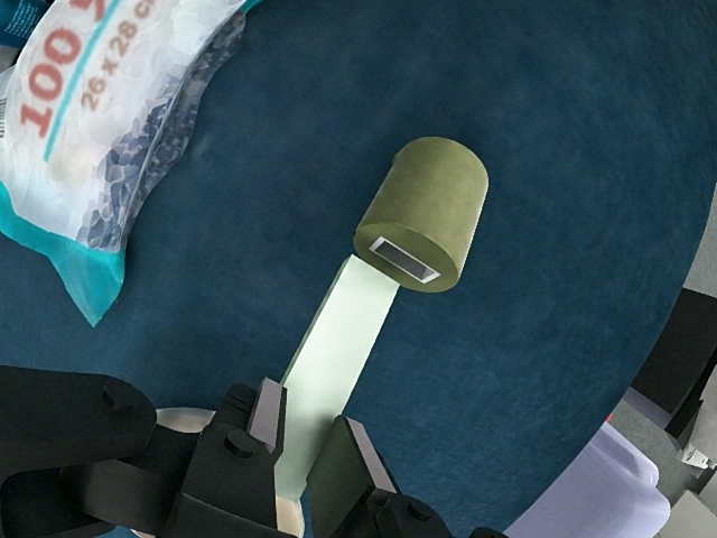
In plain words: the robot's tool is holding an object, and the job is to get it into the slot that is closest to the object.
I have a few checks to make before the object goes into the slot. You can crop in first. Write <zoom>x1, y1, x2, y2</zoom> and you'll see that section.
<zoom>240, 150, 550, 460</zoom>
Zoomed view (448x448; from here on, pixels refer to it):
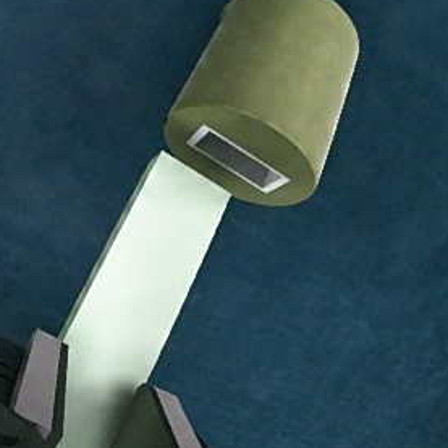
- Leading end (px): [190, 177]
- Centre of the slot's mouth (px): [237, 161]
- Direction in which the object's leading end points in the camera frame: [0.41, -0.81, 0.42]
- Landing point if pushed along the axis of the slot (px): [205, 147]
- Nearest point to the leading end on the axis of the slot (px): [223, 192]
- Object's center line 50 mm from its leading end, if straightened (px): [88, 377]
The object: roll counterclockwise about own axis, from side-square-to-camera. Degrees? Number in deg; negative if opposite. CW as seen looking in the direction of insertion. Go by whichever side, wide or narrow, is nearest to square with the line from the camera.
-14
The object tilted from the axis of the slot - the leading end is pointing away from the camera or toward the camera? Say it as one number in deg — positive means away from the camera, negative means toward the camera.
0
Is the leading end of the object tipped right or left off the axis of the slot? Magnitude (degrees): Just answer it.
Left, 1 deg
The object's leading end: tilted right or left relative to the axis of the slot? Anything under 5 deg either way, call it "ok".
ok
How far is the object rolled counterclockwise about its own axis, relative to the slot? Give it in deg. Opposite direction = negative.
-3
